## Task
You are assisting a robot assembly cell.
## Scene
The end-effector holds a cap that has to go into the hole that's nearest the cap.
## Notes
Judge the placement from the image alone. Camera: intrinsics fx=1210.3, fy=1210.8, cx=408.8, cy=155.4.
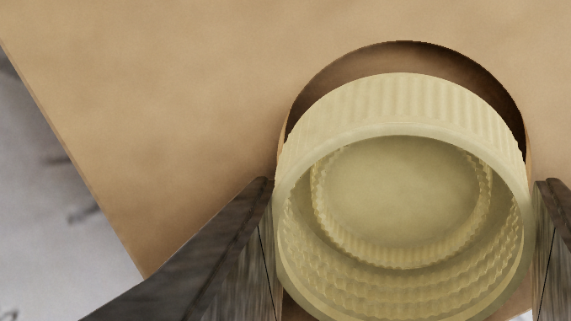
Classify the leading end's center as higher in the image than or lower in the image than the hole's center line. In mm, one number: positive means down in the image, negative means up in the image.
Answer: 0
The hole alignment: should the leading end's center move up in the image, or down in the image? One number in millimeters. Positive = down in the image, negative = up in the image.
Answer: 0
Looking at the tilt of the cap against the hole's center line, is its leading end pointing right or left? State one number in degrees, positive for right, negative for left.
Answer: -1
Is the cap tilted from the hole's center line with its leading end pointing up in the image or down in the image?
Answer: up
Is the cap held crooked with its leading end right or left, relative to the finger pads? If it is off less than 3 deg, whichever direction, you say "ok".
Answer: ok
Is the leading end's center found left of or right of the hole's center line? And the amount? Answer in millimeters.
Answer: 0 mm
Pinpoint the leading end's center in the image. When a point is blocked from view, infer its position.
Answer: (401, 174)
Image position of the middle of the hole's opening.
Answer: (404, 167)
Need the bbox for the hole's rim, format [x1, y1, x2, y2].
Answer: [276, 40, 532, 287]
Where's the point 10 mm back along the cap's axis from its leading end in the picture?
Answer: (400, 222)
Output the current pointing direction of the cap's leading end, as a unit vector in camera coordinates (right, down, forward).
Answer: [0.00, -0.53, 0.85]
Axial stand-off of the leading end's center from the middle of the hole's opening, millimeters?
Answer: Hard to tell when looking along the axis: probably 0 to 13 mm. A look from the side would settle it.
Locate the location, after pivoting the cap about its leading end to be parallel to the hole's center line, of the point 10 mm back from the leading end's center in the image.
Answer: (399, 197)
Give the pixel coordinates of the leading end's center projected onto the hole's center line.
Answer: (403, 176)
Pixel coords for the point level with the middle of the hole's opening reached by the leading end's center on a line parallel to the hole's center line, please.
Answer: (401, 165)
